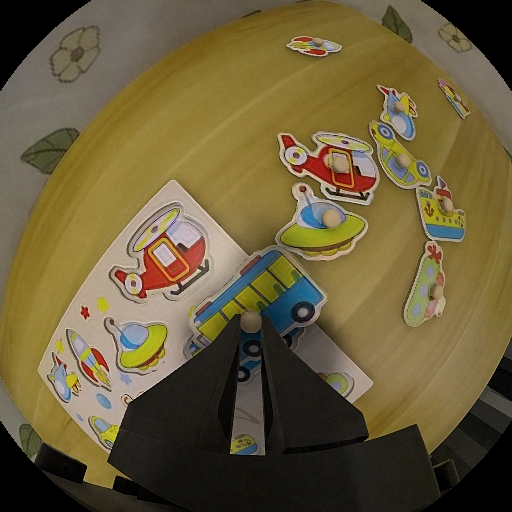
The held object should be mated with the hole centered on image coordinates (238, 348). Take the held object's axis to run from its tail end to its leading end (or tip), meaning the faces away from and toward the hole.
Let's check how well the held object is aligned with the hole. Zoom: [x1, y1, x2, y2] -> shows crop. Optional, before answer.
[110, 190, 420, 500]
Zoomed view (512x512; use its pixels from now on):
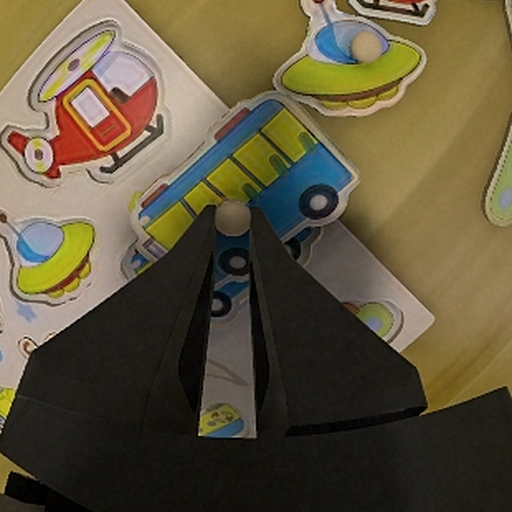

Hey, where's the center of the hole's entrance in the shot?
(212, 261)

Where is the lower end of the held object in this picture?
(235, 207)

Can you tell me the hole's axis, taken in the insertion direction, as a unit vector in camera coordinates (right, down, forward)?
[0.01, 0.03, 1.00]

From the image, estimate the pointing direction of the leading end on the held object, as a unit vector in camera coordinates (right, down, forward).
[0.02, -0.23, 0.97]

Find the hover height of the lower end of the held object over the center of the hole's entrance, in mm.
10.2

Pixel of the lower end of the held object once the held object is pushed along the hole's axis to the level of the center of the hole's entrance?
(236, 200)

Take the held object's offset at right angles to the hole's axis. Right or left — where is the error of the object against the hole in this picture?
Right

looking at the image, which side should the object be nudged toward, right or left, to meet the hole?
left

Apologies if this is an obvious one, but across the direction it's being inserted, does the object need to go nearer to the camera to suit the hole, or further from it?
further

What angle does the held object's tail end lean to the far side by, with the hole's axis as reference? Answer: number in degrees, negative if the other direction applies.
15.0

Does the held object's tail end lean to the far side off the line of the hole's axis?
yes

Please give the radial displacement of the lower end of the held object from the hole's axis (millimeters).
26.7
